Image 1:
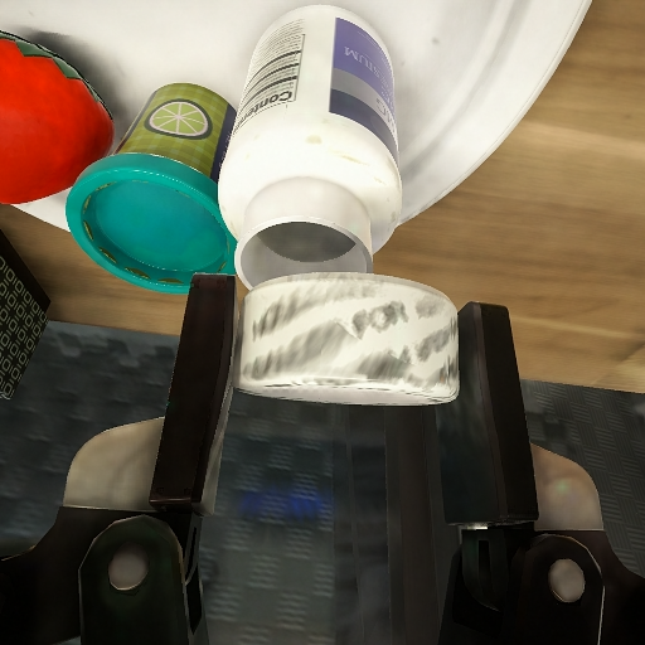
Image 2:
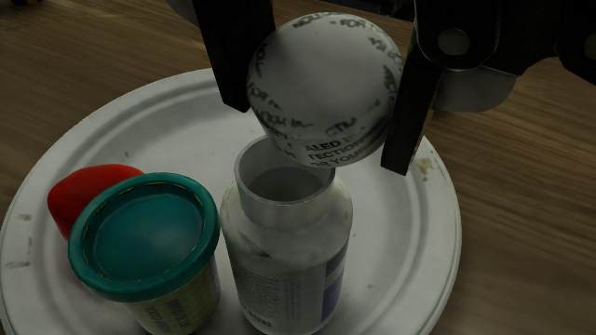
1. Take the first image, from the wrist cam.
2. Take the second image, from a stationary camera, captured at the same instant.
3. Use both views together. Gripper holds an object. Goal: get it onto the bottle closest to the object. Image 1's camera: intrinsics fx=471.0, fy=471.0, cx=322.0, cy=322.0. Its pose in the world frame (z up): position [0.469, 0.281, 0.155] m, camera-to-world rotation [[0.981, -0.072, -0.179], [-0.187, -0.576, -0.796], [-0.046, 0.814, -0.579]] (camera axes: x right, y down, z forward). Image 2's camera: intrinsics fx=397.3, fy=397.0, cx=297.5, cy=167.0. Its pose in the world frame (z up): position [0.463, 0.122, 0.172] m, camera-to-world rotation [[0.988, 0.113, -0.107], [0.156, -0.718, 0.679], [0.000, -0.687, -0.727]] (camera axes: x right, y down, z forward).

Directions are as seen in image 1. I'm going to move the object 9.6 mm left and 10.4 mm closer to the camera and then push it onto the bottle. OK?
Not yet. That move goes the wrong way. Tilt the object's rear end 22° closer to the camera, pivoting on its leading end. Shift the object 9.6 mm left and 10.4 mm farther from the camera. Then guide it straight on.
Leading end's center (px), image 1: (348, 304)
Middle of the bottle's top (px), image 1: (303, 269)
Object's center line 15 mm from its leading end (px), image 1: (344, 385)
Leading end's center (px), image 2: (328, 108)
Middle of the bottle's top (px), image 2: (285, 165)
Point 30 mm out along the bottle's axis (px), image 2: (282, 82)
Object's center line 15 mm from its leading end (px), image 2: (324, 76)
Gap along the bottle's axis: 17.1 mm
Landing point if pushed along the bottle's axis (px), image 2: (325, 151)
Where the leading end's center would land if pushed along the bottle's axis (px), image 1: (350, 238)
